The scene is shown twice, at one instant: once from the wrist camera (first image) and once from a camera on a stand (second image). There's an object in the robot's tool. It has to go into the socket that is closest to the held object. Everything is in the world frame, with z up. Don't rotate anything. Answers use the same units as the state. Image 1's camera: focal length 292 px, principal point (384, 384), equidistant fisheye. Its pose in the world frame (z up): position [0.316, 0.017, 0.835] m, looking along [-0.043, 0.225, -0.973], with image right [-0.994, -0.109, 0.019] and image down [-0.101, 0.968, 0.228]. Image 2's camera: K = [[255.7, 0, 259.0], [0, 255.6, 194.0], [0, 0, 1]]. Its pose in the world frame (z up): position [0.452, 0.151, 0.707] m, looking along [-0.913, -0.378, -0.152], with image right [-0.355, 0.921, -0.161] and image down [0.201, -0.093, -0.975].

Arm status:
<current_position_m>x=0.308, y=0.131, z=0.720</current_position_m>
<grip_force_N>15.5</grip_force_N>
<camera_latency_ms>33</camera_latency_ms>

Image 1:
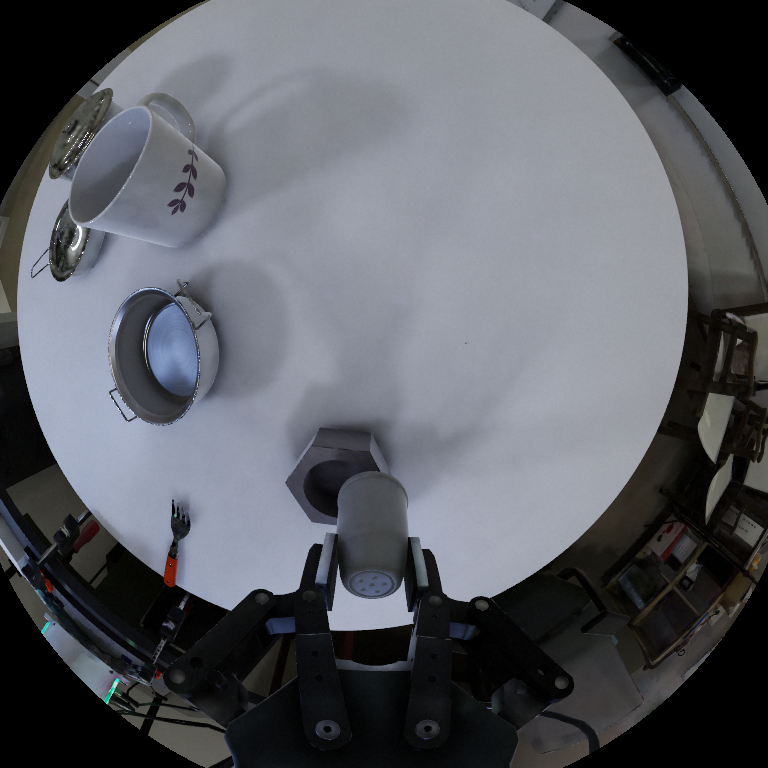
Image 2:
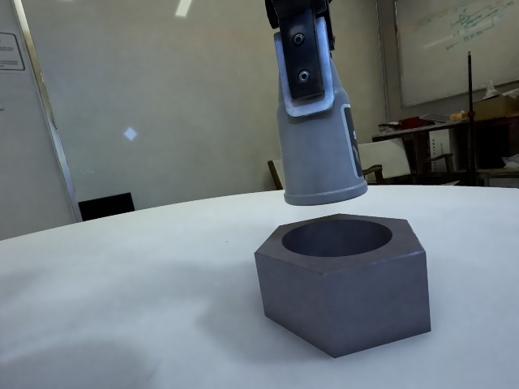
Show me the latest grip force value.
15.5 N
